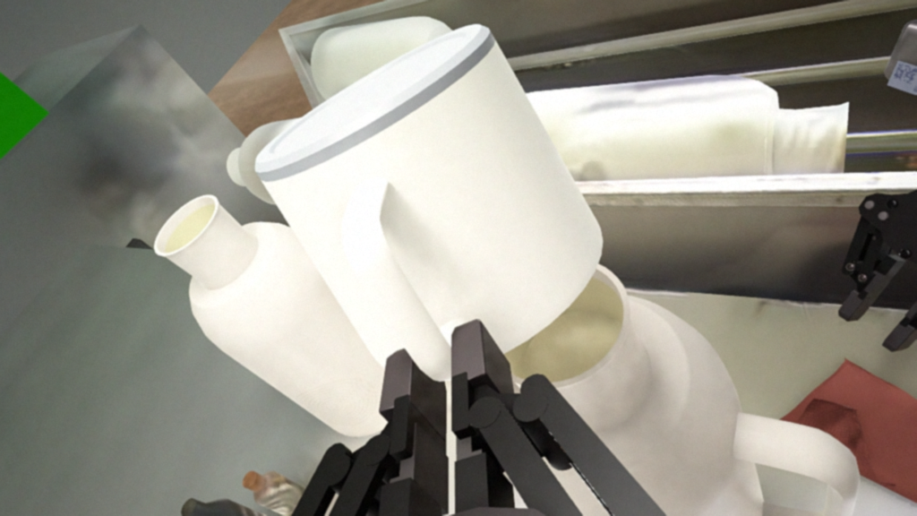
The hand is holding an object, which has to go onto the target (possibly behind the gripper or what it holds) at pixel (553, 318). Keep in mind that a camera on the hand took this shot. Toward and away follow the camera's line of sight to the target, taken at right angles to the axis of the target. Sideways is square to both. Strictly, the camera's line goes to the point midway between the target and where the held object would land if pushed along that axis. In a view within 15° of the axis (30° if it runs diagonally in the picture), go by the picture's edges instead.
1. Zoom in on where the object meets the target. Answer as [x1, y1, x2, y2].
[330, 0, 840, 510]
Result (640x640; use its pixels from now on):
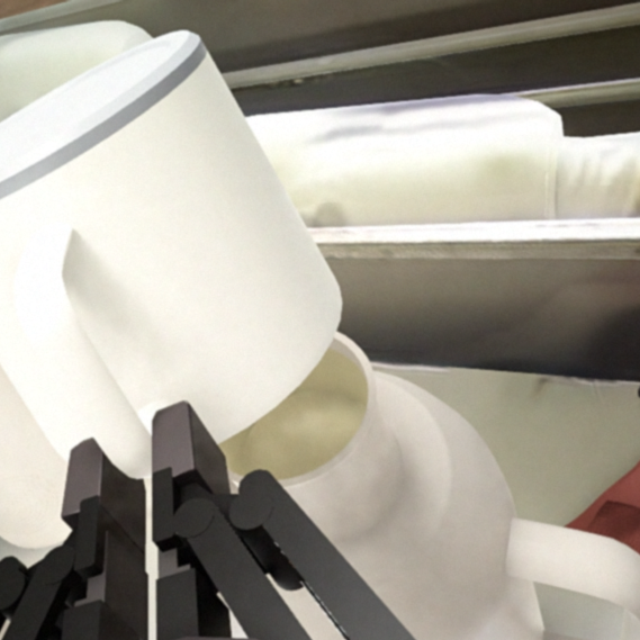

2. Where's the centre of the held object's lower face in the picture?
(187, 351)

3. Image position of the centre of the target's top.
(279, 399)

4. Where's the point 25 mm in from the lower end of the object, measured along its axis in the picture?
(145, 281)

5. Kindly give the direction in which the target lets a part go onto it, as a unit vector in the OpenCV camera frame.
[0.42, 0.59, 0.68]

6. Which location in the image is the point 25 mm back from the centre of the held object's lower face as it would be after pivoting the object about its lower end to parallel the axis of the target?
(148, 297)

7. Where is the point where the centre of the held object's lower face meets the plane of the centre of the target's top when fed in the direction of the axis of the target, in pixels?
(240, 427)

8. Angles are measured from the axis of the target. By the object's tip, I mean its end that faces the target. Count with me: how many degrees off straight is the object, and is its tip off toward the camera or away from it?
18.0 degrees, toward the camera.

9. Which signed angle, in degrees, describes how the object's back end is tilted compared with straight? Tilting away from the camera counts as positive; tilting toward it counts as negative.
+18.0°

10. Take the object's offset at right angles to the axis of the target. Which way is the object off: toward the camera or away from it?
Toward the camera, 1.0 mm.

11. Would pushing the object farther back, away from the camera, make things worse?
No

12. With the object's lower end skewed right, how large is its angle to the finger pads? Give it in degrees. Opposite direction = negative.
+0.3

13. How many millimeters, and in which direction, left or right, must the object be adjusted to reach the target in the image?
15.6 mm, right

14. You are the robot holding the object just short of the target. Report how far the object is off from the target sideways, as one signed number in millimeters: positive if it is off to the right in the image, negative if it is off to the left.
-15.6 mm

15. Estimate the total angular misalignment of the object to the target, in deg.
18.2
